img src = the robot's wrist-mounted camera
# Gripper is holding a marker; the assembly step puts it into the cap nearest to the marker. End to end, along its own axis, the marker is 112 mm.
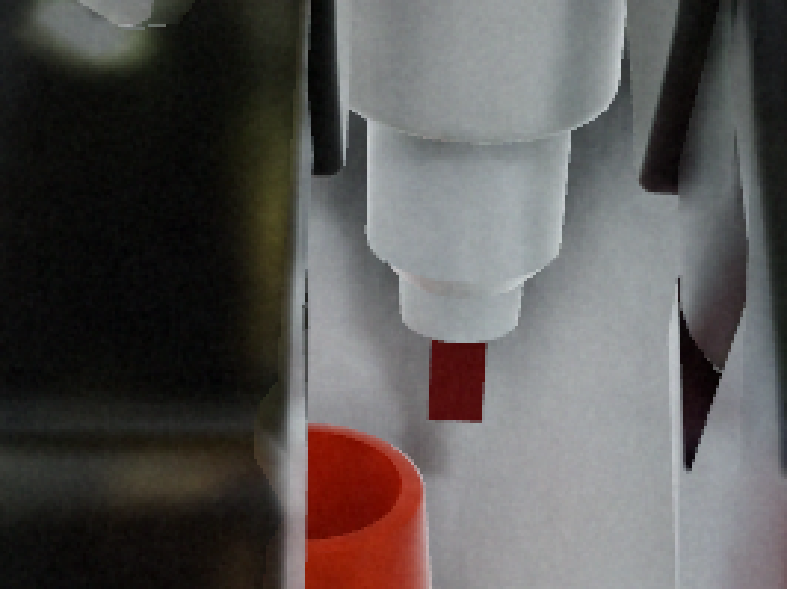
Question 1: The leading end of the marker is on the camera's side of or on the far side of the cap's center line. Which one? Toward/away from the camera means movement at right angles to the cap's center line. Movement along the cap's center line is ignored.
Far side
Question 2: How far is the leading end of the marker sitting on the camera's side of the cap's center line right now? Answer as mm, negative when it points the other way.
-1.7
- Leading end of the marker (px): (455,408)
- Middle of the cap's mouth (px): (299,483)
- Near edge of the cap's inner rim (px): (294,540)
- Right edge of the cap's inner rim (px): (401,485)
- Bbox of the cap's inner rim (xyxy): [197, 431, 401, 540]
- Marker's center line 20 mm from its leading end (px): (471,95)
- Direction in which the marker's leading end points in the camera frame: [-0.04, 0.92, 0.39]
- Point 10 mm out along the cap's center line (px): (301,332)
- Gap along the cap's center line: 4.3 mm
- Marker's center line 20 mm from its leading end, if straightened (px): (468,94)
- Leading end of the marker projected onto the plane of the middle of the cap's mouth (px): (452,471)
